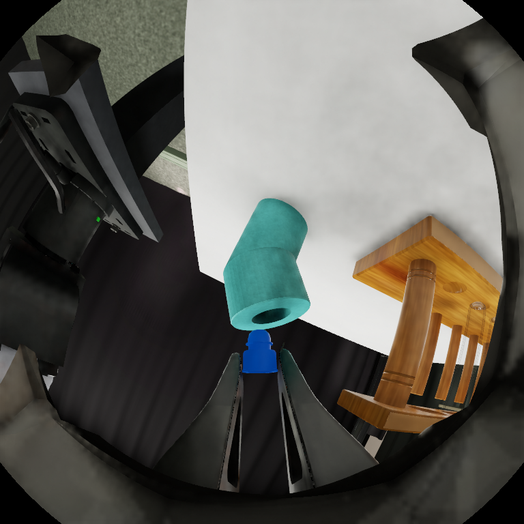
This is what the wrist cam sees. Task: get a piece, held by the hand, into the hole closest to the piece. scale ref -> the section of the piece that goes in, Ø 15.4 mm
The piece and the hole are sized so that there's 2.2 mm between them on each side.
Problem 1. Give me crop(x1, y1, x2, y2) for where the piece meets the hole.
crop(190, 280, 330, 420)
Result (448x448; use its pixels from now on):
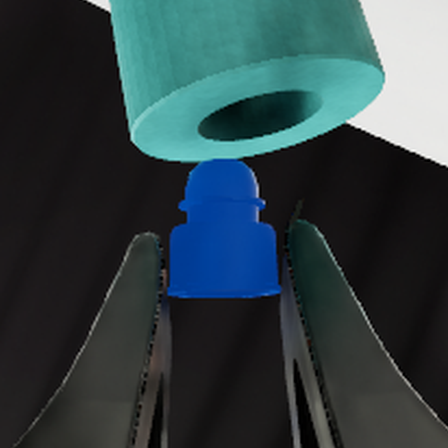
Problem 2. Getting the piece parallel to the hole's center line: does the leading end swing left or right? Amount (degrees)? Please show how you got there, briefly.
Leading end at (221, 164)
20 mm back along its center line: (224, 294)
If it were straight, that would be at (250, 290)
The difference has a component of 26.8 px left
At about 6.95 px/mm, that's 26.8 / 6.95 = 3.9 mm
Its rear end leans asin(3.9 / 20) = 11° that way, so its leading end points right
Final answer: 11° left
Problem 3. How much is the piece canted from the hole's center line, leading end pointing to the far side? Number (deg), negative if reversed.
-1
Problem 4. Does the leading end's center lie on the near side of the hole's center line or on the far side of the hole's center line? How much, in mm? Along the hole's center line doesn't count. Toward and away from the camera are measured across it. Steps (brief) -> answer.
Leading end at (221, 164), hole at (261, 117)
Gap along the axis ≈ 5.2 mm
Pushed straight in, it lands at (214, 132)
Its miss has a component of 3.8 px to the far side
Scale that way ≈ 2.06 px/mm
Offset = 3.8 / 2.06 = 1.8 mm
Final answer: 1.8 mm to the far side
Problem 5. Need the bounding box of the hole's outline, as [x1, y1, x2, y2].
[197, 89, 323, 141]
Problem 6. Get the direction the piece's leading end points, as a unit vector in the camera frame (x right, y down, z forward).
[-0.02, -0.85, 0.53]
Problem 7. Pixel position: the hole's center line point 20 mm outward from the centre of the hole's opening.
(293, 242)
